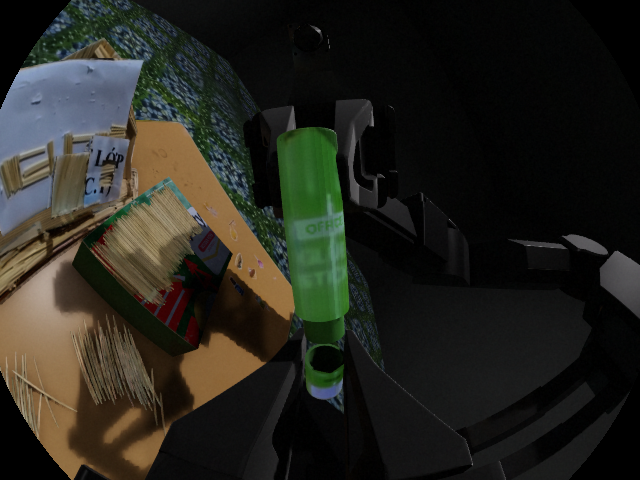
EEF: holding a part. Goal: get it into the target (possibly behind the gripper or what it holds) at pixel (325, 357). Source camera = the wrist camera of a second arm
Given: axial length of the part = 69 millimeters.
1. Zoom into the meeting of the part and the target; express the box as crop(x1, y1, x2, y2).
crop(110, 120, 450, 460)
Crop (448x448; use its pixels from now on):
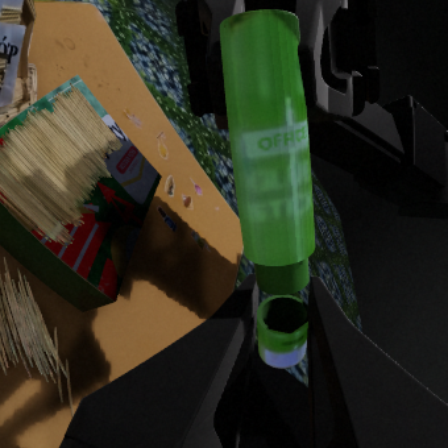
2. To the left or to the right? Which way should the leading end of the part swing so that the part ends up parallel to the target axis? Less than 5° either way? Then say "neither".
Left
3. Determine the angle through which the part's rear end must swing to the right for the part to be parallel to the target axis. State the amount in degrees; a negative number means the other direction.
+6
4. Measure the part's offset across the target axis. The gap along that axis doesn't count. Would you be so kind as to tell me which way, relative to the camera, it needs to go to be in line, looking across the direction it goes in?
Away from the camera
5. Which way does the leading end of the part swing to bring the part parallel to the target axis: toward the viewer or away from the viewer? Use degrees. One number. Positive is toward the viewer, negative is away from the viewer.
-11
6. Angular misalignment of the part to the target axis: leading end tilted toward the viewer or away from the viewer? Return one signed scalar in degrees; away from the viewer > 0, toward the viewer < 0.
-11
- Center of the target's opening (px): [283, 313]
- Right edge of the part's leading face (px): [309, 278]
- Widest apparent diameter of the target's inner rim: 46 px
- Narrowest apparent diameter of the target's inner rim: 34 px
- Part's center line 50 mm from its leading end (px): [265, 95]
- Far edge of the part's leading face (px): [283, 266]
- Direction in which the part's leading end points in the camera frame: [0.09, 0.98, 0.19]
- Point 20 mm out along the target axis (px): [285, 273]
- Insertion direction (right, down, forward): [-0.01, 0.93, 0.38]
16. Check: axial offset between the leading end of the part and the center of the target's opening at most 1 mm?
No
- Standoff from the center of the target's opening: 25.6 mm
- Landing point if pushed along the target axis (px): [281, 333]
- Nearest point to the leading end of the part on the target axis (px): [285, 260]
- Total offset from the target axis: 8.9 mm
